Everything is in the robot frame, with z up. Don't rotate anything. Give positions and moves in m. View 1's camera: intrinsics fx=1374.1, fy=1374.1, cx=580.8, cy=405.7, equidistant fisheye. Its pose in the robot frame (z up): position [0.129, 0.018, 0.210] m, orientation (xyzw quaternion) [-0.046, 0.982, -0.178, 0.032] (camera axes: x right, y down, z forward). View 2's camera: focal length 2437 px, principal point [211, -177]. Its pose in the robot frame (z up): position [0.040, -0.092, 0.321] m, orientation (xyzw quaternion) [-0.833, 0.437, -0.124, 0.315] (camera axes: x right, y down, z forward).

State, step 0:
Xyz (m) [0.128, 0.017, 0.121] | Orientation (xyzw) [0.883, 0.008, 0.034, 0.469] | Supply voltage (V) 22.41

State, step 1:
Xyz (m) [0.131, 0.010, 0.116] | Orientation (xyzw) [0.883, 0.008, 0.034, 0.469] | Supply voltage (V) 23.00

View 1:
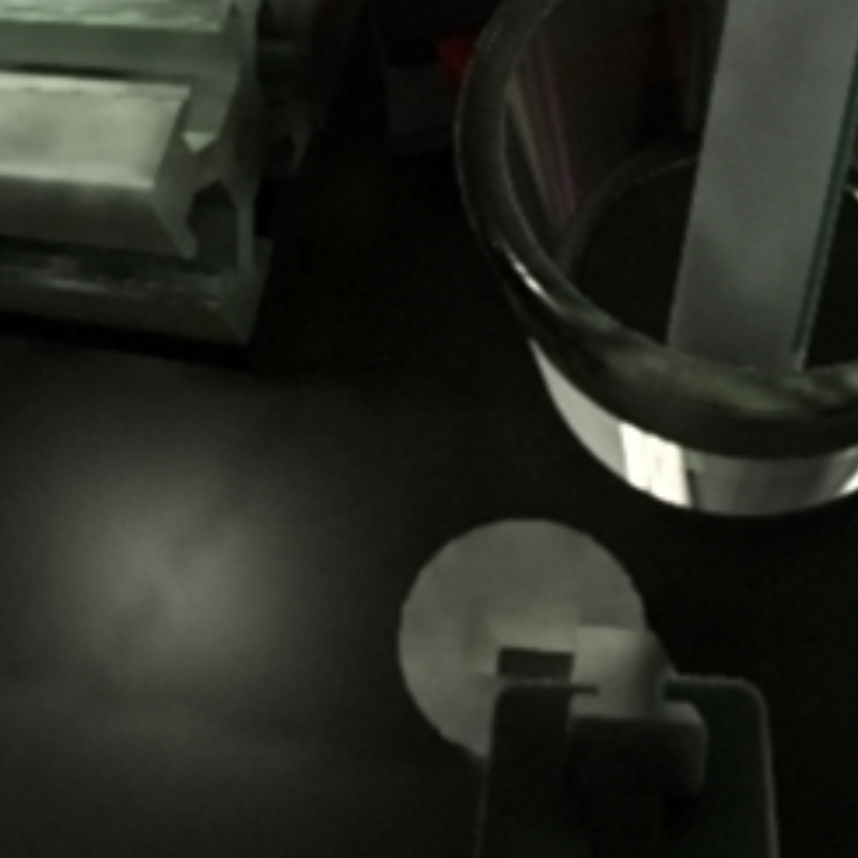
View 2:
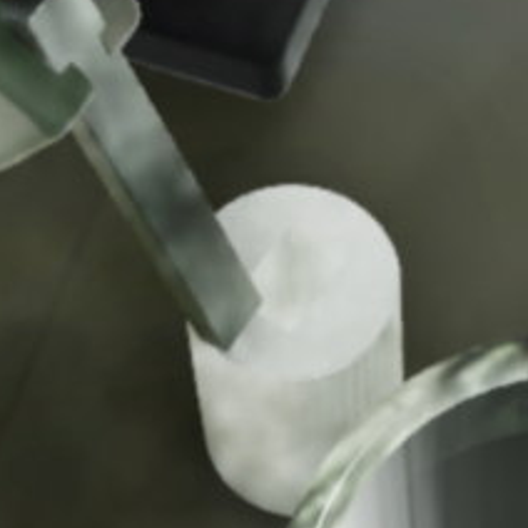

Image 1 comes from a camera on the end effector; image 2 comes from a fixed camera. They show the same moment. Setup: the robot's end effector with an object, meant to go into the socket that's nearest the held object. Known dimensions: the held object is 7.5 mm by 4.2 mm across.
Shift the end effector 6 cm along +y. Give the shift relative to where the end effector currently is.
[0.000, 0.060, 0.000]
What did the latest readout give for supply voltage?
23.00 V
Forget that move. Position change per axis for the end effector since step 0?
[0.003, -0.007, -0.005]
